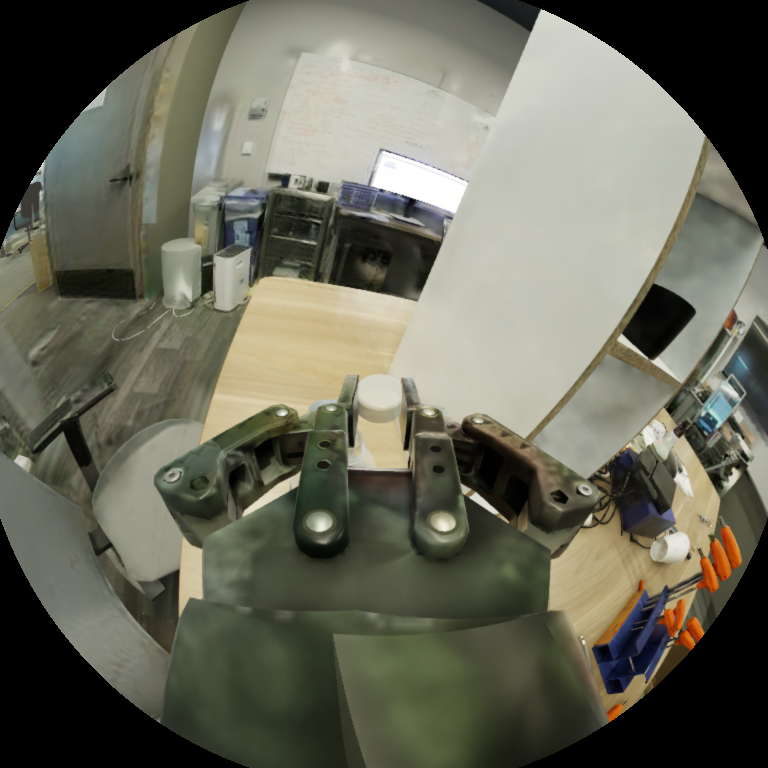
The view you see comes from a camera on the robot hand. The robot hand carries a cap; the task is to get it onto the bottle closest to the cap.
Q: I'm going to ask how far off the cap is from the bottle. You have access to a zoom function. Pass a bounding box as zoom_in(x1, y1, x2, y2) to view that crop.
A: zoom_in(330, 370, 440, 480)
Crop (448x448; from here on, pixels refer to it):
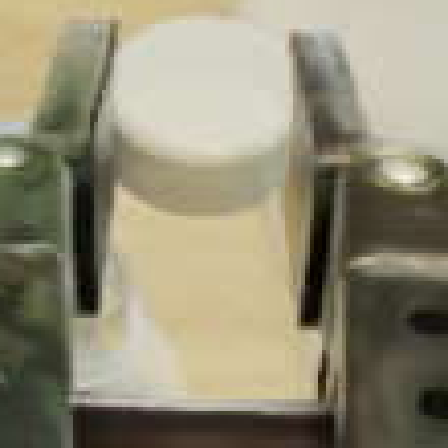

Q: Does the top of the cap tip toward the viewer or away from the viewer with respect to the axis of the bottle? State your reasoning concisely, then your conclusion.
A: If it were straight, the cap would be seen about 47° from end-on
It's seen about 41° from end-on
Its top leans 47 - 41 = 6° toward the viewer, so its leading end points away from the viewer
So: Toward

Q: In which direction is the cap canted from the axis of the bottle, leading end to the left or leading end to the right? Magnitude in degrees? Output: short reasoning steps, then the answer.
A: Leading end at (200, 140)
10 mm back along its center line: (203, 87)
If it were straight, that would be at (224, 87)
The difference has a component of 19.2 px to the left
At about 8.04 px/mm, that's 19.2 / 8.04 = 2.4 mm
Its top leans asin(2.4 / 10) = 14° that way, so its leading end points to the right
So: 14° right

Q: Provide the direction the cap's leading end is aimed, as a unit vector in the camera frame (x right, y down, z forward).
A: [-0.05, 0.71, 0.70]

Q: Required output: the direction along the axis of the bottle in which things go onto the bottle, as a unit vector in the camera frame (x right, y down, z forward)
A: [-0.30, 0.71, 0.63]

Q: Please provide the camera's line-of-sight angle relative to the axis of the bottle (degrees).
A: 38

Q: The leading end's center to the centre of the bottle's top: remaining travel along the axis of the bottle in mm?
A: 35.6 mm

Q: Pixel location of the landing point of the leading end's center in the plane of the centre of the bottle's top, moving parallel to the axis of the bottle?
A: (132, 295)

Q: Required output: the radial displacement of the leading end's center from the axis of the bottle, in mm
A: 10.1

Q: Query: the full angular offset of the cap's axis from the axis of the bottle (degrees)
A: 15
